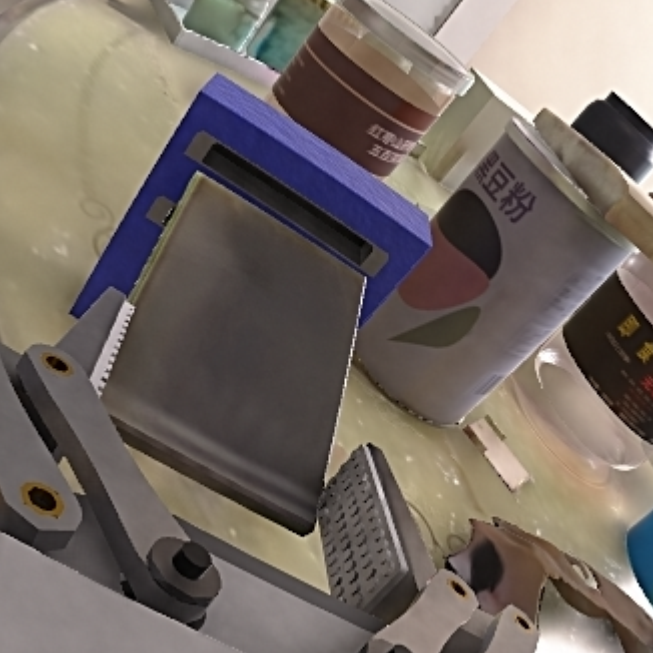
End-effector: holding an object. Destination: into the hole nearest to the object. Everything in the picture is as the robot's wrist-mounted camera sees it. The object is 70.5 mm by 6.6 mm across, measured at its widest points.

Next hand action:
Swing the object's rear end 13° closer to the camera, pivoting on its leading end. Move the object 2 mm farther from the camera. Then push it straight in.

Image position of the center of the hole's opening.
(289, 204)

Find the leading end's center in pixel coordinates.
(281, 228)

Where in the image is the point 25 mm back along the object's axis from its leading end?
(265, 274)

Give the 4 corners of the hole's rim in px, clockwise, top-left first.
(214, 140), (375, 247), (360, 266), (201, 161)

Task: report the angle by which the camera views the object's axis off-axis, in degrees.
38

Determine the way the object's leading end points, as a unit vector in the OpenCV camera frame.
[0.27, -0.73, 0.63]

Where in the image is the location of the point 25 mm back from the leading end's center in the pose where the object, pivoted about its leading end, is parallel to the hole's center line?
(271, 260)

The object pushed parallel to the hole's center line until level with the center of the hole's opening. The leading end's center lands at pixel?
(290, 198)
